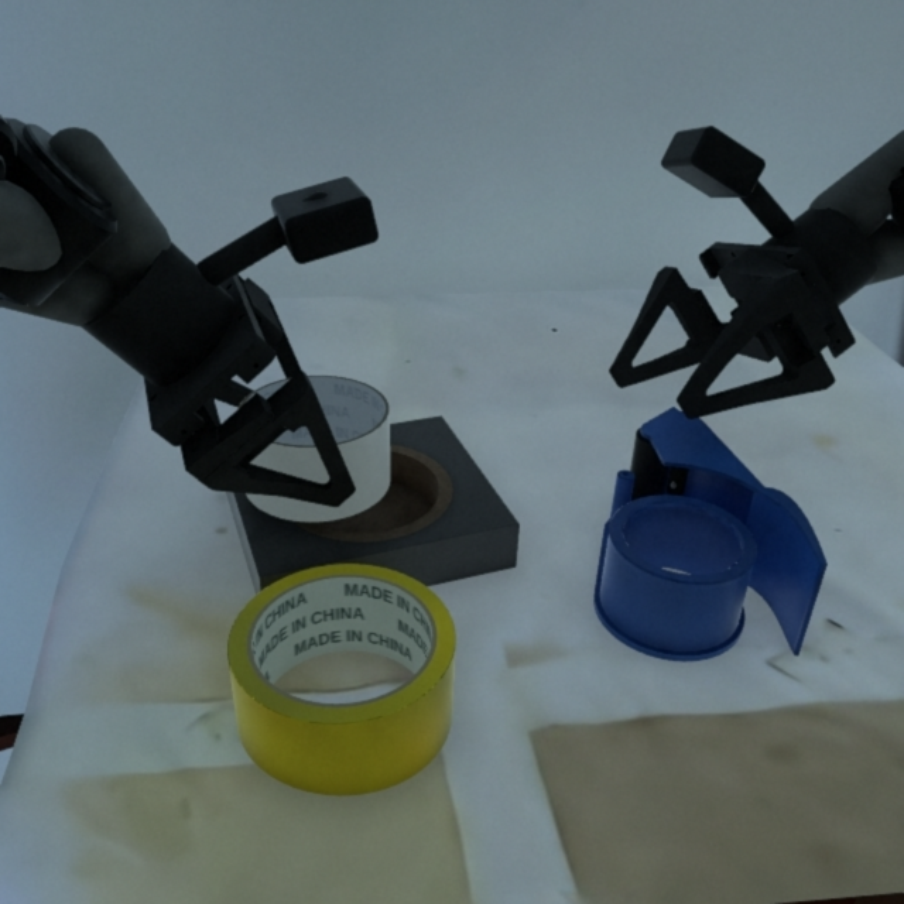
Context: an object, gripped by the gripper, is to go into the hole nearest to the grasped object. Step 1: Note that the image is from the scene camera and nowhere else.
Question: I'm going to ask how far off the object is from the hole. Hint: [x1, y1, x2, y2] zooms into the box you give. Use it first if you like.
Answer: [180, 310, 570, 700]
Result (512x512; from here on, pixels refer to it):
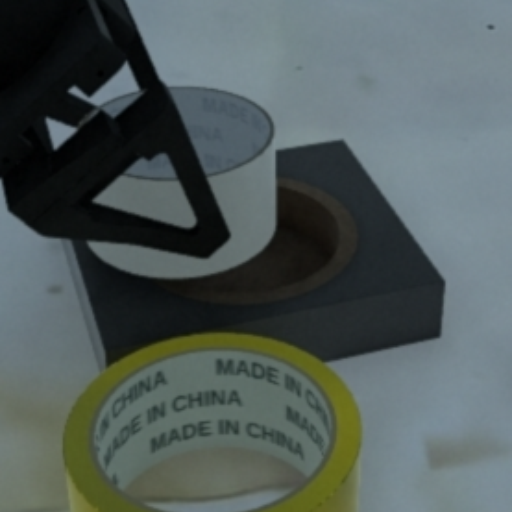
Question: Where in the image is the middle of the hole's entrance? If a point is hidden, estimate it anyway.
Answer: (243, 234)
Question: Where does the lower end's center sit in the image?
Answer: (181, 223)
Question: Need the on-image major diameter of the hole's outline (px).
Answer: 194 px
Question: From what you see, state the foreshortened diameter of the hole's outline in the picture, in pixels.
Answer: 109 px
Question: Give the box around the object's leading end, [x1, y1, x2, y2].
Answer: [85, 175, 275, 278]
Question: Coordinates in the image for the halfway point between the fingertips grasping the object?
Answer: (195, 194)
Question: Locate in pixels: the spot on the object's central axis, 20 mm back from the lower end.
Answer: (179, 183)
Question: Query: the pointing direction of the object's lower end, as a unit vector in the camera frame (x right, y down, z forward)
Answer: [-0.03, 0.85, 0.52]
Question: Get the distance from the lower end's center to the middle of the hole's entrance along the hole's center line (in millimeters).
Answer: 3.0 mm
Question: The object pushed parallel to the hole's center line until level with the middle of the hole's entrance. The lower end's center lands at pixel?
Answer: (181, 229)
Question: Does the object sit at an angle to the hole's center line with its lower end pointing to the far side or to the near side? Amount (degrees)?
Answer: near side, 1°
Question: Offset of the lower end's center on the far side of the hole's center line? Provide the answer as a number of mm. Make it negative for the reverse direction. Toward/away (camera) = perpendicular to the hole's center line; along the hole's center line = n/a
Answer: 5.7
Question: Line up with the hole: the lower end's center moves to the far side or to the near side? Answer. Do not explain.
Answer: near side
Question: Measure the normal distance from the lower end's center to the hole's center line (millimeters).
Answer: 26.9 mm
